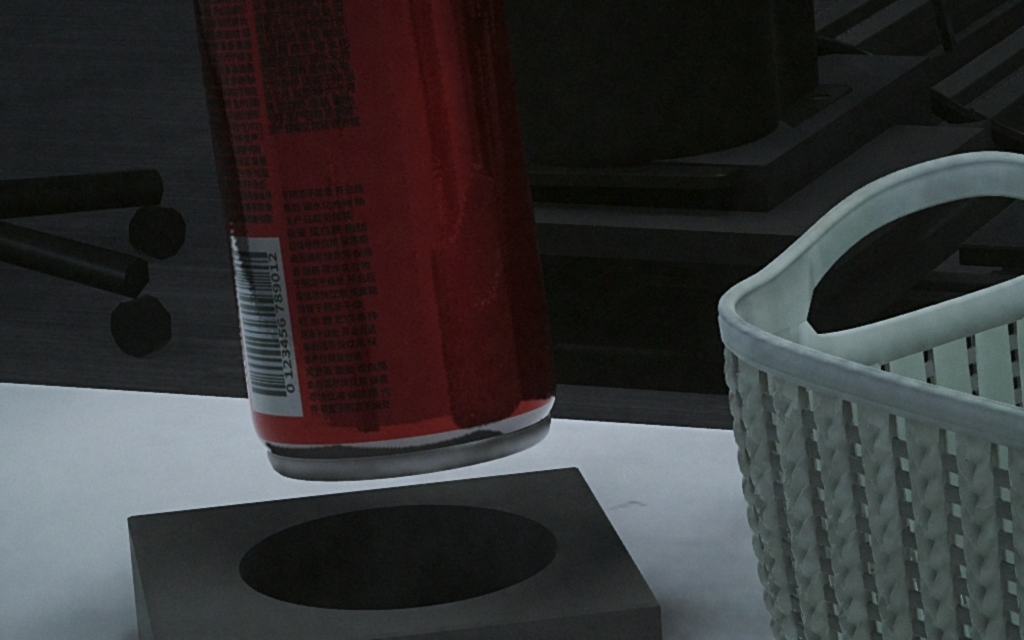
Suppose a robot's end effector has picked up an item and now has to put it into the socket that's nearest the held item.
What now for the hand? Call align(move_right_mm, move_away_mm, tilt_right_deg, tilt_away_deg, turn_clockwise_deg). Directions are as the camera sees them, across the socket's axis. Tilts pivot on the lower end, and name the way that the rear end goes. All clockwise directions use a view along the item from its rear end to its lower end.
align(-3.9, 1.7, 3, -8, 0)

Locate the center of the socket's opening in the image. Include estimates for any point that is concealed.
(398, 555)

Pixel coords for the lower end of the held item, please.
(411, 452)

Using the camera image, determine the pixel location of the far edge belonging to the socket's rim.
(395, 506)

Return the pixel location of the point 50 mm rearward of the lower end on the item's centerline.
(377, 190)

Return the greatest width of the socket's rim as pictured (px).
319 px

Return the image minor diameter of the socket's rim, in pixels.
103 px

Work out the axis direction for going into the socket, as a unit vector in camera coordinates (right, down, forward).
[0.06, 0.96, 0.27]

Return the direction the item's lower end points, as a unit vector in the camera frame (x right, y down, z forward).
[0.12, 0.98, 0.14]

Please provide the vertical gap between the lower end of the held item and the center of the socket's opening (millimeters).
20.9 mm

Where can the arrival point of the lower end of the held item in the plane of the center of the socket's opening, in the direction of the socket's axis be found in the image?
(419, 556)

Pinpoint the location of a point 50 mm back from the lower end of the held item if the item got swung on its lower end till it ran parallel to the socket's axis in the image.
(392, 194)

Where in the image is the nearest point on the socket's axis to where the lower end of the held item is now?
(390, 450)
